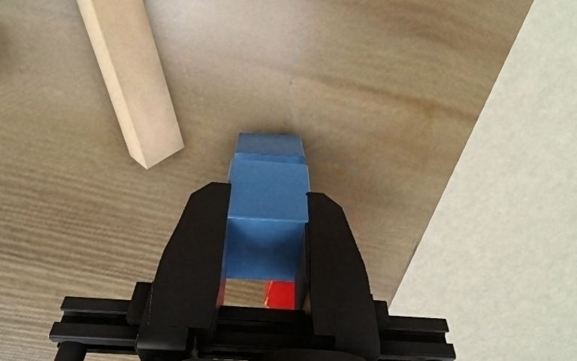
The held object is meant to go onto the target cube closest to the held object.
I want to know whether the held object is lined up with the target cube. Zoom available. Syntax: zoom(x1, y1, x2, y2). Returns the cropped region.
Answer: zoom(180, 60, 400, 280)
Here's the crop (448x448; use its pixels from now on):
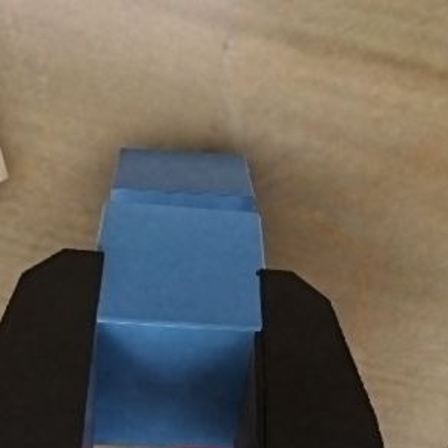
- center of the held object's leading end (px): [177, 268]
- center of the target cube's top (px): [179, 260]
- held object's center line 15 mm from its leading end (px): [174, 325]
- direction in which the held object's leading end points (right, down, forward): [-0.01, -0.61, 0.79]
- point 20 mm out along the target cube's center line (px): [179, 305]
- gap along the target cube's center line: 18.3 mm
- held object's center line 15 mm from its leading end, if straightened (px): [176, 307]
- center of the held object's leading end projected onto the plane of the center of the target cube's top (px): [177, 230]
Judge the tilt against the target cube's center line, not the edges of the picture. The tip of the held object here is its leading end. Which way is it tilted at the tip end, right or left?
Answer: right
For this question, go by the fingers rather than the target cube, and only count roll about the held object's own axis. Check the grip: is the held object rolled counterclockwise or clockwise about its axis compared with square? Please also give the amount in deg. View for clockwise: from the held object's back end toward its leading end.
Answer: 0°
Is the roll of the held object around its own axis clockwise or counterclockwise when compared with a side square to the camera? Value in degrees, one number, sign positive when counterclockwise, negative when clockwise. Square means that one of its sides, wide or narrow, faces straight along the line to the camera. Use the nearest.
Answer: -2
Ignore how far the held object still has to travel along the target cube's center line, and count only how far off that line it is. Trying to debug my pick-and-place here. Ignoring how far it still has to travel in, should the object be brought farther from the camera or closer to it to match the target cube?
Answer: Farther
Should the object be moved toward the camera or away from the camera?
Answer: away from the camera
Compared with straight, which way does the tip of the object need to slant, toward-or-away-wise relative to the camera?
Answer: Away from the camera
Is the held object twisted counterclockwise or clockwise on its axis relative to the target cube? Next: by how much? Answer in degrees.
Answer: clockwise, 1°
